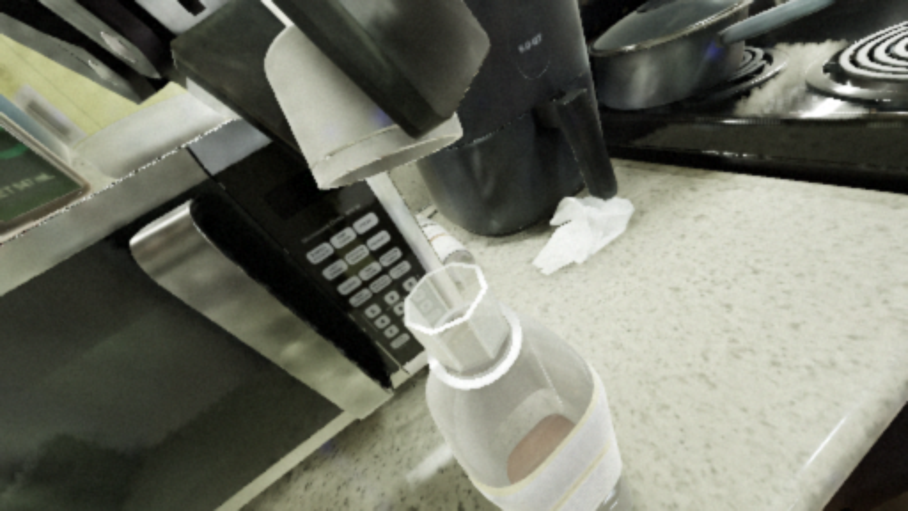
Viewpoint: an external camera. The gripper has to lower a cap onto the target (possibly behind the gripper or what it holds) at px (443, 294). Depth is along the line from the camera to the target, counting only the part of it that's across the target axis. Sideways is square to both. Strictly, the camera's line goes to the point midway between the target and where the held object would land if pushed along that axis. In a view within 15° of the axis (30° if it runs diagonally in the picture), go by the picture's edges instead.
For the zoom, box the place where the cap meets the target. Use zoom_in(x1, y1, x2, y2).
zoom_in(230, 60, 570, 400)
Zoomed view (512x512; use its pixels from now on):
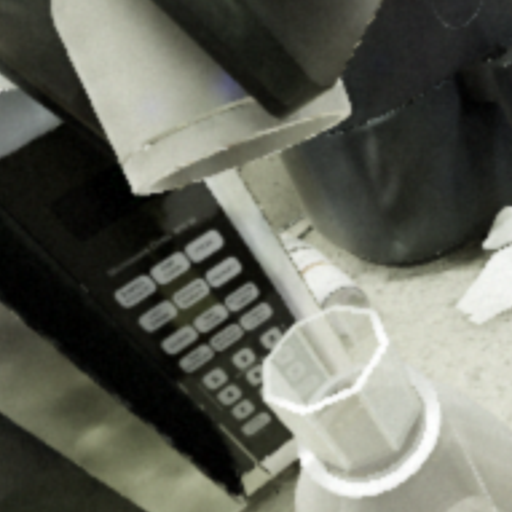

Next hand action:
Tilt the cap's rear end 7° left and 19° toward the camera, pivoting on its bottom. Move the cap 6.4 mm left. Then guide it straight on.
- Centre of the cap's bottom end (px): (248, 157)
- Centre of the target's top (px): (322, 353)
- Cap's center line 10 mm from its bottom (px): (216, 84)
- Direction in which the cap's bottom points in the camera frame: [0.38, 0.89, 0.25]
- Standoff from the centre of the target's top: 37.1 mm
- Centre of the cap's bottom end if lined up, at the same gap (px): (208, 180)
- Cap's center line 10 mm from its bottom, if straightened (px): (207, 86)
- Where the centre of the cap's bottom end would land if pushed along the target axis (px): (351, 335)
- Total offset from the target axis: 6.4 mm
